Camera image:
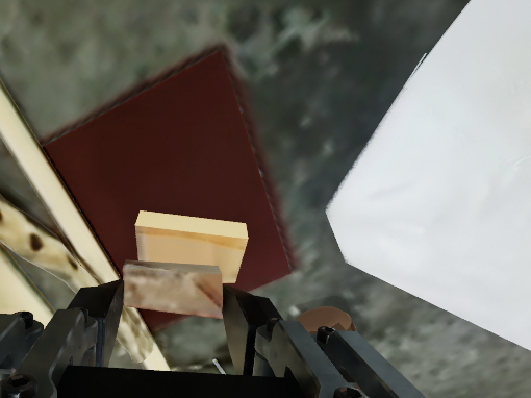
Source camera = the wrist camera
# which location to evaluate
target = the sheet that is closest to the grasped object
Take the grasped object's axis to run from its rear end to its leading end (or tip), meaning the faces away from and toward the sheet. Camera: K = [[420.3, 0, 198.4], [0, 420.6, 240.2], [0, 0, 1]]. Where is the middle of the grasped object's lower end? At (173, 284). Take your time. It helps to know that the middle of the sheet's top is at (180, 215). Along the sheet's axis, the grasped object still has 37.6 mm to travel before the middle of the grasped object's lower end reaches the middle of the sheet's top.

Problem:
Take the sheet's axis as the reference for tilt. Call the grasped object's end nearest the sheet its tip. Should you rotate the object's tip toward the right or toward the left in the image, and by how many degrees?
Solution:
Toward the right, 3°

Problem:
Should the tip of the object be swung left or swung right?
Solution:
It should be swung right.

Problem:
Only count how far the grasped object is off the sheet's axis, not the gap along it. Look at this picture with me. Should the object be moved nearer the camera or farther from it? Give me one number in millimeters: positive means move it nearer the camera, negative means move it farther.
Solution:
+14.9 mm

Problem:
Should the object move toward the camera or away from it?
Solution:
toward

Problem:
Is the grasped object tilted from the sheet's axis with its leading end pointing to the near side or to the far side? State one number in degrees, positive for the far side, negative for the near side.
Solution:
18

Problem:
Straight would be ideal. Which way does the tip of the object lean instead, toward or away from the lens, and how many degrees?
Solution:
Away from the lens, 18°
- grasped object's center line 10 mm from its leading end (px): (174, 291)
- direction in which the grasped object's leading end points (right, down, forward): [-0.07, -0.20, 0.98]
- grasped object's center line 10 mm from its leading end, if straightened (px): (172, 297)
